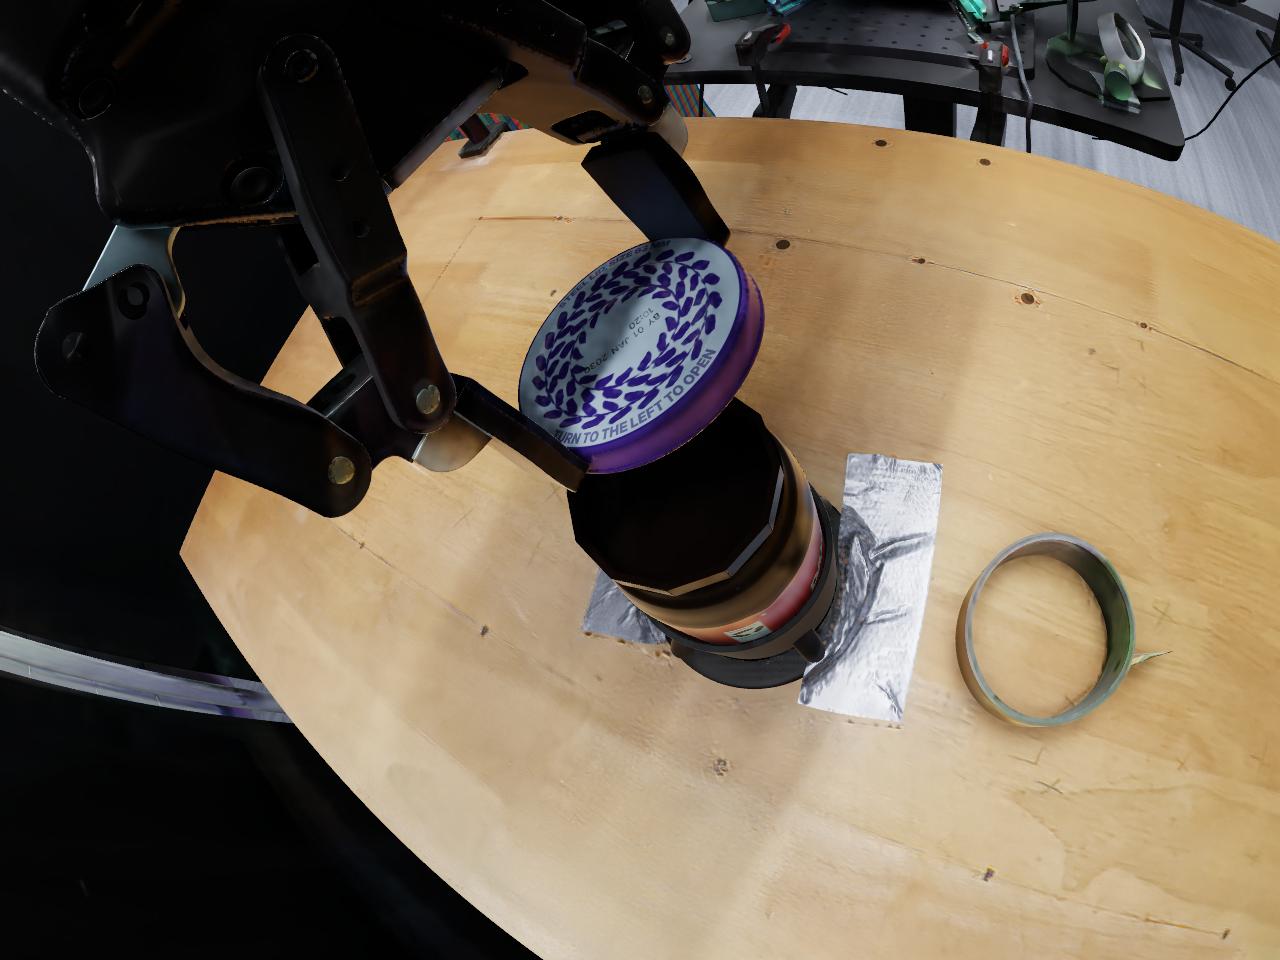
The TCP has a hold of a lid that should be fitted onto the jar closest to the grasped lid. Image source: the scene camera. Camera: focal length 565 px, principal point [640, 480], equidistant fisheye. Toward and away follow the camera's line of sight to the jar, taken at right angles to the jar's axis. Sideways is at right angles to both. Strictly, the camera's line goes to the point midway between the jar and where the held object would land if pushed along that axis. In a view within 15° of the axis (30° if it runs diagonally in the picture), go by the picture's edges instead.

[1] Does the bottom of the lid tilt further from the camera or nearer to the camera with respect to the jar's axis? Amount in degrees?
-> 11° nearer

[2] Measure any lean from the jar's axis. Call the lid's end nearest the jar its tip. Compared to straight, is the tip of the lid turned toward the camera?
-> Yes

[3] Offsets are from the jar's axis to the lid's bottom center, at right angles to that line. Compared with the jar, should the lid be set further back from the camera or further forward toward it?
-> Further forward

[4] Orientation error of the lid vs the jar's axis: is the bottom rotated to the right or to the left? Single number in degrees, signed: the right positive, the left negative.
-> 7

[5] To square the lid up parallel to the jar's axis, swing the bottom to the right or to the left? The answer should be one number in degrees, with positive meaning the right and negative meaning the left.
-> -7

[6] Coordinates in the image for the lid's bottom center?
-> [640, 353]

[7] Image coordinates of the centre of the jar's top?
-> [667, 478]

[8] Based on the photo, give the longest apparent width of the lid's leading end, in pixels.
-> 268

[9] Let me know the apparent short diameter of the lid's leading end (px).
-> 169

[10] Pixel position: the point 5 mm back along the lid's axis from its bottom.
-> [629, 341]

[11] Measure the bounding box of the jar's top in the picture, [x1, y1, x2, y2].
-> [567, 383, 777, 588]

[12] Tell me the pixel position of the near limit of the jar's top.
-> [727, 568]

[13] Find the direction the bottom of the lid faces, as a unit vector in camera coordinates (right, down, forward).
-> [0.54, 0.43, 0.73]

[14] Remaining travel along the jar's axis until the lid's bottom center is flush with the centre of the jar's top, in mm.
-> 25.6 mm

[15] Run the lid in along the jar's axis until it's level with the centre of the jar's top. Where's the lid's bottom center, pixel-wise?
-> [672, 403]
